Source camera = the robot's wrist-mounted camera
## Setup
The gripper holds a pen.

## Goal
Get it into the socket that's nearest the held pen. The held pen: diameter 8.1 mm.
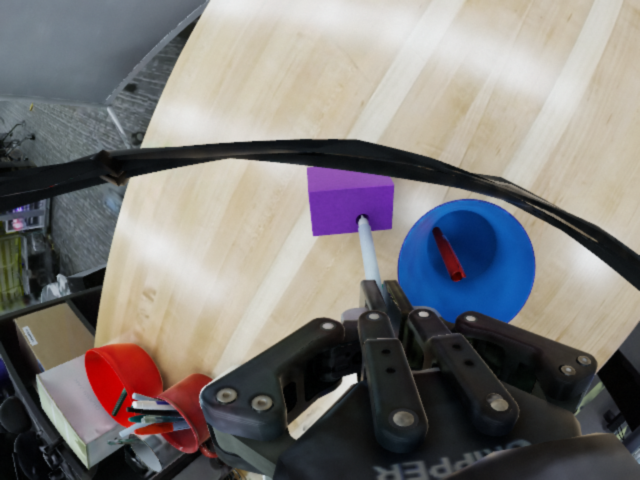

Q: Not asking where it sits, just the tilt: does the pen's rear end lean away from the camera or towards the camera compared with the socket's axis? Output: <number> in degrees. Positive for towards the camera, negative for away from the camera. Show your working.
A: If it were straight, the pen would be seen about 34° from end-on
It's seen about 38° from end-on
Its rear end leans 38 - 34 = 4° away from the camera, so its leading end points towards the camera
So: -4
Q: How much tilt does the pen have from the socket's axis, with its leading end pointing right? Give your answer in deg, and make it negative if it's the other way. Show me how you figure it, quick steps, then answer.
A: Leading end at (362, 215)
50 mm back along its center line: (371, 269)
If it were straight, that would be at (376, 263)
The difference has a component of 6.5 px left
At about 1.79 px/mm, that's 6.5 / 1.79 = 3.6 mm
Its rear end leans asin(3.6 / 50) = 4° that way, so its leading end points right
So: 4
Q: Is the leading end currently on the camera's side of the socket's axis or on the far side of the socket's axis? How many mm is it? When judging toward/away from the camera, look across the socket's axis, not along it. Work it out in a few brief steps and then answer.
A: Leading end at (362, 215), socket at (362, 220)
Gap along the axis ≈ 1.2 mm
Pushed straight in, it lands at (361, 214)
Its miss has a component of 5.9 px towards the camera
Scale that way ≈ 1.22 px/mm
Offset = 5.9 / 1.22 = 4.8 mm
So: Camera's side, 4.8 mm
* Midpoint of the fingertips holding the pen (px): (376, 297)
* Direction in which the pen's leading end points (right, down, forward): [-0.01, -0.67, 0.74]
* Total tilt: 6°
